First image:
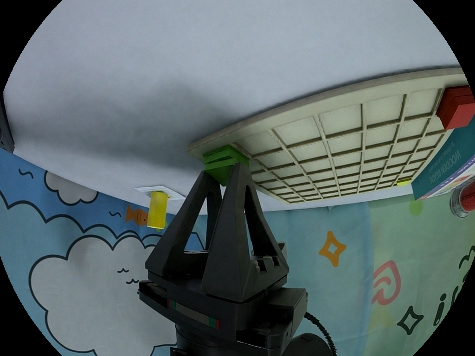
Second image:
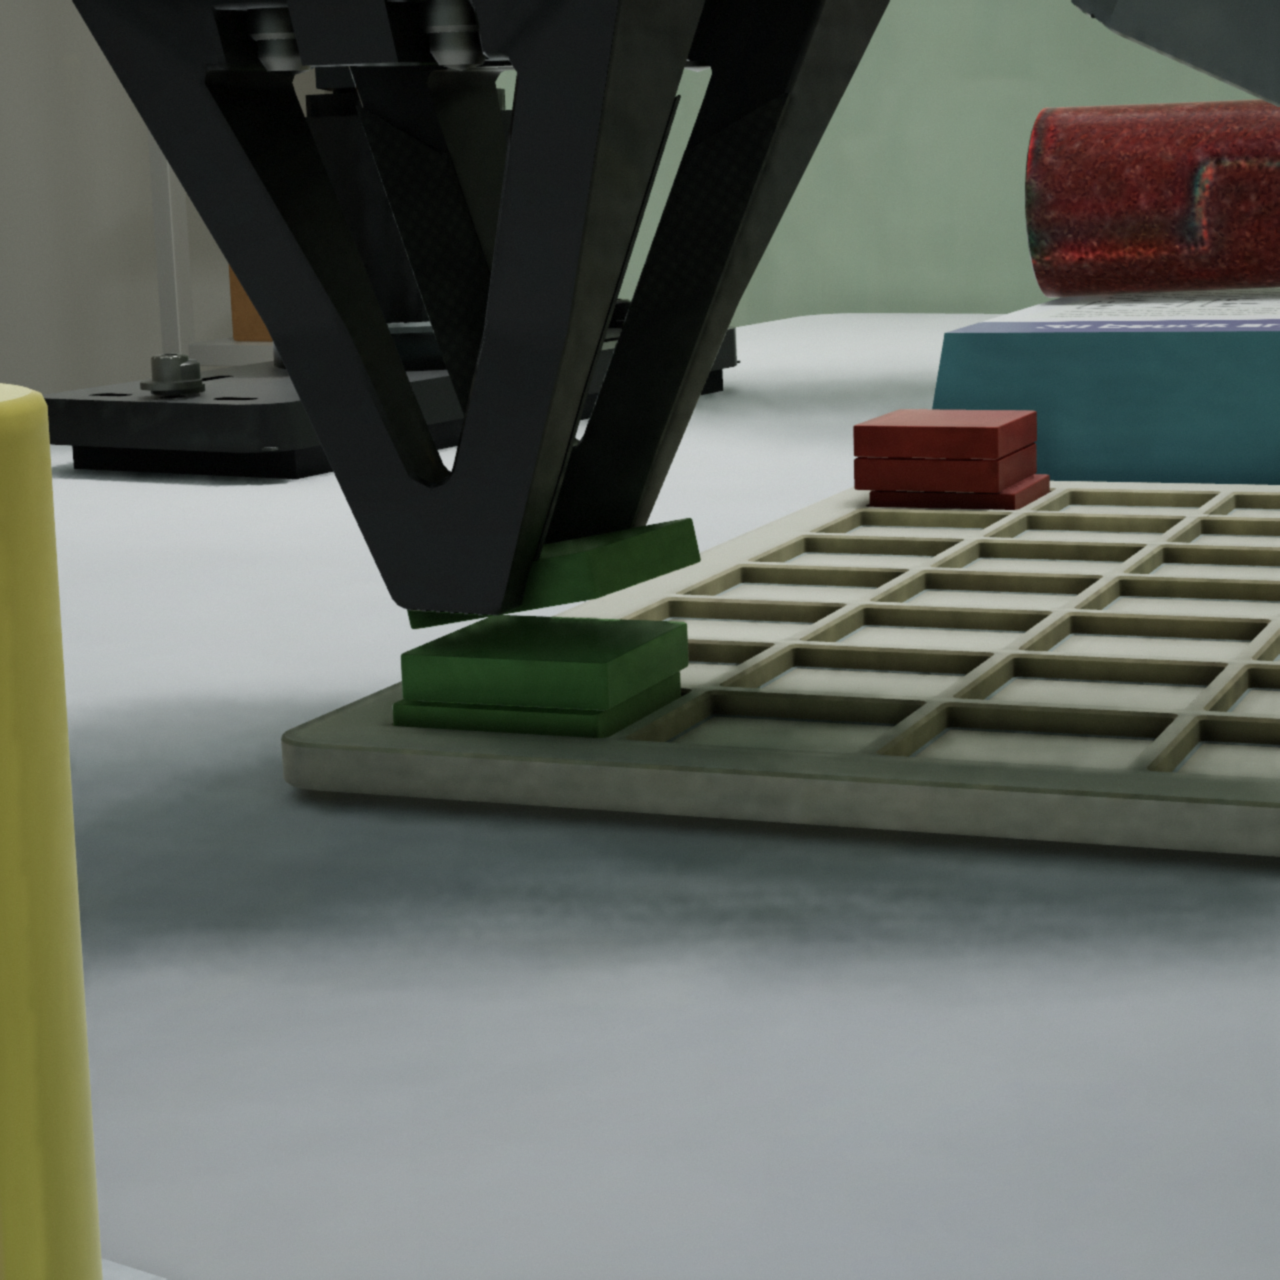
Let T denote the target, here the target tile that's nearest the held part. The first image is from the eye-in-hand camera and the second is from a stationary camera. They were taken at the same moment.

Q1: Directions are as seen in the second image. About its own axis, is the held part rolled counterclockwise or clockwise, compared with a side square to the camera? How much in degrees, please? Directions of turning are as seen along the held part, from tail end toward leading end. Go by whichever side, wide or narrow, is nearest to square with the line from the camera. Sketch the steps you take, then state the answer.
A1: Across its leading end, its midline runs from (468, 610) to (651, 579)
Square to the camera, that would run from (451, 618) to (665, 572)
So it's rolled about 32° clockwise
Final answer: 32° clockwise
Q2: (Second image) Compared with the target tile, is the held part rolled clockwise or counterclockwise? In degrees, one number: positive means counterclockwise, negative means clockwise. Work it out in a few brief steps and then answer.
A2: Across its leading end, its midline runs from (468, 610) to (651, 579)
Matched to the target tile, that would run from (462, 613) to (657, 577)
So it's rolled about 7° clockwise
Final answer: -7
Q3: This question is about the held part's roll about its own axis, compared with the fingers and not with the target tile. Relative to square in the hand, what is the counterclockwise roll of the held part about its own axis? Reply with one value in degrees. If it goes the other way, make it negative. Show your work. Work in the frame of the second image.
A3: Across its leading end, its midline runs from (468, 610) to (651, 579)
Square in the fingers, that would run from (466, 611) to (653, 579)
So it's rolled about 2° clockwise
Final answer: -2
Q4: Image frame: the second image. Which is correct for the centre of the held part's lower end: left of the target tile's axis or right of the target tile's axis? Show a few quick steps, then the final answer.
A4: Leading end at (558, 595), target tile at (546, 637)
Gap along the axis ≈ 4.3 mm
Pushed straight on, it lands at (559, 632)
Its miss has a component of 13.4 px right
Scale that way ≈ 8.75 px/mm
Offset = 13.4 / 8.75 = 1.5 mm
Final answer: right
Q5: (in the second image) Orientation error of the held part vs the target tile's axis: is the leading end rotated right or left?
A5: right
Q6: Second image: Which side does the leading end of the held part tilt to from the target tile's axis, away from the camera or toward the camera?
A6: toward
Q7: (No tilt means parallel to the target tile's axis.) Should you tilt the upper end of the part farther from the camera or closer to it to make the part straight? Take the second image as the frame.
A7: closer
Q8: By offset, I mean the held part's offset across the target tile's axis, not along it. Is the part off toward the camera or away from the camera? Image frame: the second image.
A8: away from the camera
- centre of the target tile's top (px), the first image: (226, 166)
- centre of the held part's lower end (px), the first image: (229, 170)
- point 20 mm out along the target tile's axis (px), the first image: (224, 191)
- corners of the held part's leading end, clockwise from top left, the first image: (205, 164), (235, 157), (251, 177), (224, 181)
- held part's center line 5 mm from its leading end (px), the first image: (228, 176)
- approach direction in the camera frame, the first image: [0.04, -0.94, 0.35]
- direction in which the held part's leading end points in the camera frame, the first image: [0.15, -0.85, 0.50]
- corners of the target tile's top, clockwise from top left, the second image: (396, 653), (493, 613), (690, 620), (606, 663)
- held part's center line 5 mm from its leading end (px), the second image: (549, 553)
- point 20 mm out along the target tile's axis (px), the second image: (539, 462)
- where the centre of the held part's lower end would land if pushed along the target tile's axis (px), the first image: (229, 165)
